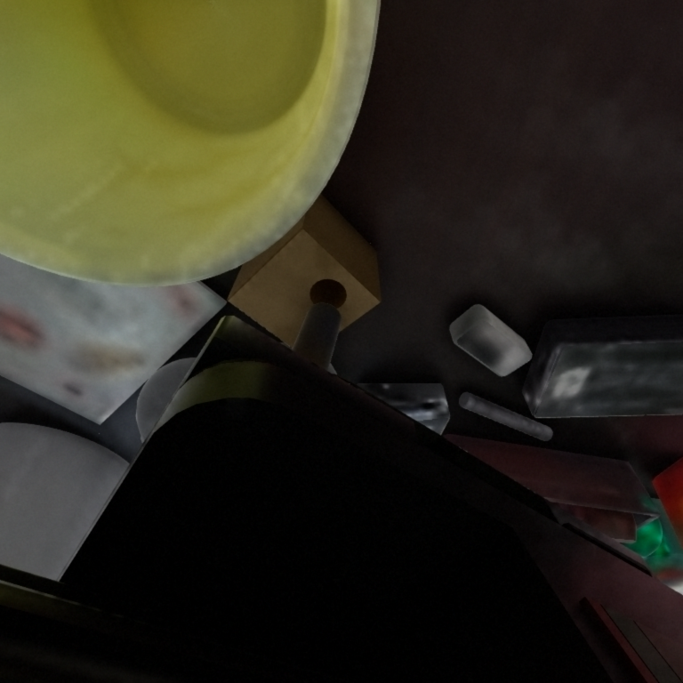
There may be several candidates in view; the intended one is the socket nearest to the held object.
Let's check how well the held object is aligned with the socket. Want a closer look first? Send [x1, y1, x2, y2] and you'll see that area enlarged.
[270, 240, 400, 370]
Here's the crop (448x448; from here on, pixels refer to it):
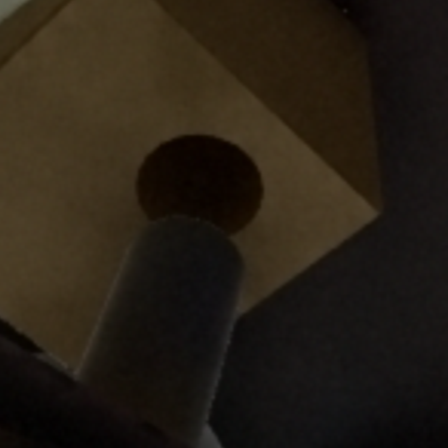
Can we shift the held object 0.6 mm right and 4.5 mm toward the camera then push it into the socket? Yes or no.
No. Swing the held object's rear end 8° right, pivoting on its leading end. Then make that move, and slide it straight in.
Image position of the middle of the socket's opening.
(199, 189)
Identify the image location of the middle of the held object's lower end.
(187, 264)
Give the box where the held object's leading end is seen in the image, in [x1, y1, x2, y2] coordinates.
[128, 213, 246, 313]
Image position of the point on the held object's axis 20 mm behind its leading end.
(146, 384)
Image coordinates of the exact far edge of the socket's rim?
(194, 241)
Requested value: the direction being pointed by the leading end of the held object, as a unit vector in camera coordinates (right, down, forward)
[0.16, -0.61, 0.77]
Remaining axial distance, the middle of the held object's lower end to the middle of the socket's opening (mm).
7.6 mm
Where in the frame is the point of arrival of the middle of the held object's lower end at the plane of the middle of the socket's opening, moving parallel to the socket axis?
(191, 223)
